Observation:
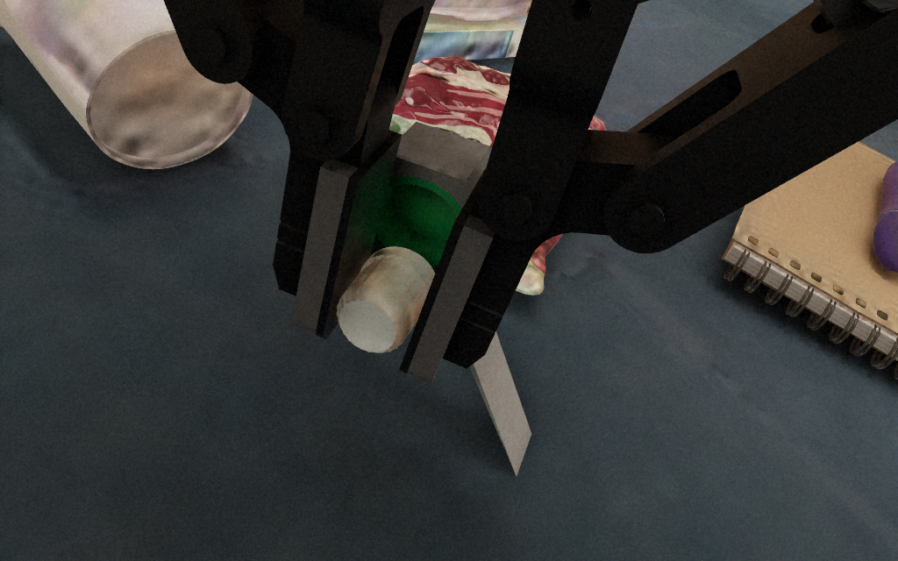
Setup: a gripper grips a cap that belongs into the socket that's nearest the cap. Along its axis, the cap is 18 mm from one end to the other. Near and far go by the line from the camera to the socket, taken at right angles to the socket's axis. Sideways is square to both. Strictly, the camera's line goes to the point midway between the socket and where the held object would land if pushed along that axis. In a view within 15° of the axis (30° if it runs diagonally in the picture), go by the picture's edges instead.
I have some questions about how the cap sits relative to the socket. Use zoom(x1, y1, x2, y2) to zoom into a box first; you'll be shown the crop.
zoom(320, 180, 540, 400)
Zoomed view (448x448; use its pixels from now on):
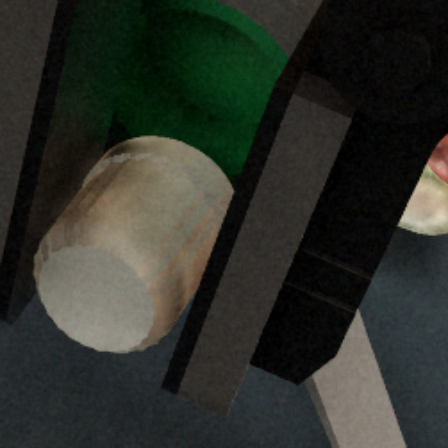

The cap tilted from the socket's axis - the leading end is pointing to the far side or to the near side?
far side

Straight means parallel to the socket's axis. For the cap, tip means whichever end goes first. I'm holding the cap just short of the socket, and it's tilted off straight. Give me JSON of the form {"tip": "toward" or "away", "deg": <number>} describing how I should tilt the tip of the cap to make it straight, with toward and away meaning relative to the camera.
{"tip": "toward", "deg": 5}

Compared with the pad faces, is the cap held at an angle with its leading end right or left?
right

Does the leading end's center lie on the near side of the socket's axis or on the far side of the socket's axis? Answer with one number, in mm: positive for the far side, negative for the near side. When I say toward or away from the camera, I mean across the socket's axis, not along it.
+8.4

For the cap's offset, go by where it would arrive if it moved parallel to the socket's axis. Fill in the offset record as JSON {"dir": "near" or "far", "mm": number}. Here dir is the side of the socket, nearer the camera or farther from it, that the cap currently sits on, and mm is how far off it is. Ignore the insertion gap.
{"dir": "far", "mm": 8.4}
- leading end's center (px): [165, 202]
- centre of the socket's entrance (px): [194, 94]
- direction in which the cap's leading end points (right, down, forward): [0.31, -0.50, 0.81]
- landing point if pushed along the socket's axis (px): [190, 167]
